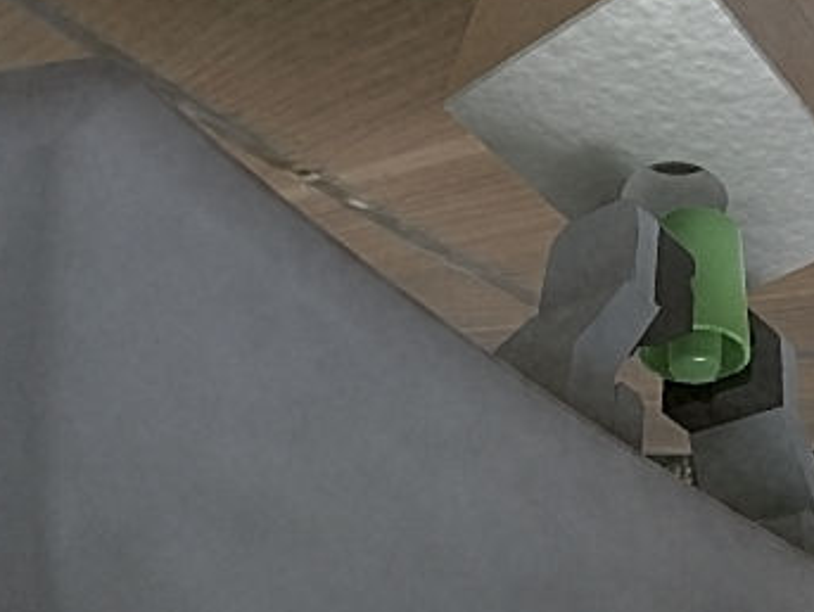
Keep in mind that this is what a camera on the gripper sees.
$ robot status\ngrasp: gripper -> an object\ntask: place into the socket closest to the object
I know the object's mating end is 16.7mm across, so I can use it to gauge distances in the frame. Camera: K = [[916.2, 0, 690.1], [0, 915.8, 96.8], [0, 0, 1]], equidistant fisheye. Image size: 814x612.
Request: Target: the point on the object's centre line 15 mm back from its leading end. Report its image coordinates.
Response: [694, 307]

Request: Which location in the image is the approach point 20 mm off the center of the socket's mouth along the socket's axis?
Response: [671, 291]

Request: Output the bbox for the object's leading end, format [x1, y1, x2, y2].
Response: [649, 205, 740, 263]

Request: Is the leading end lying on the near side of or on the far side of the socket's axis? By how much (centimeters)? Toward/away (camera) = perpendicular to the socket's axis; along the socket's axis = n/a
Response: 0.45 cm to the far side

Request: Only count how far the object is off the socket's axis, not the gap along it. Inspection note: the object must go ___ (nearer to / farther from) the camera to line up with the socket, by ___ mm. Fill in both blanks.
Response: Nearer to, 4.5 mm

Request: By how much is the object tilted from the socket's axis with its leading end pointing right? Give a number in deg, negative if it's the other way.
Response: 0

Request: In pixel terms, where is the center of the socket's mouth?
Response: [674, 201]

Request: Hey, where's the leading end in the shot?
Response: [695, 235]
